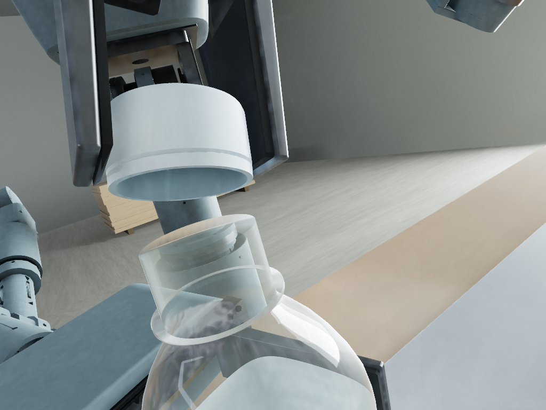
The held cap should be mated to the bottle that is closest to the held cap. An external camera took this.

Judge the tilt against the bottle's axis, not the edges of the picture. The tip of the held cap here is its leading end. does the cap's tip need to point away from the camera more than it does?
yes
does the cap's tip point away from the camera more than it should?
no
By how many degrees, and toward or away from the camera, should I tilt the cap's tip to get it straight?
20 degrees, away from the camera.
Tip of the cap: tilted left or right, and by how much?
Left by 12°
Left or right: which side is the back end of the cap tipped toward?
Right
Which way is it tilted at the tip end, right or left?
left
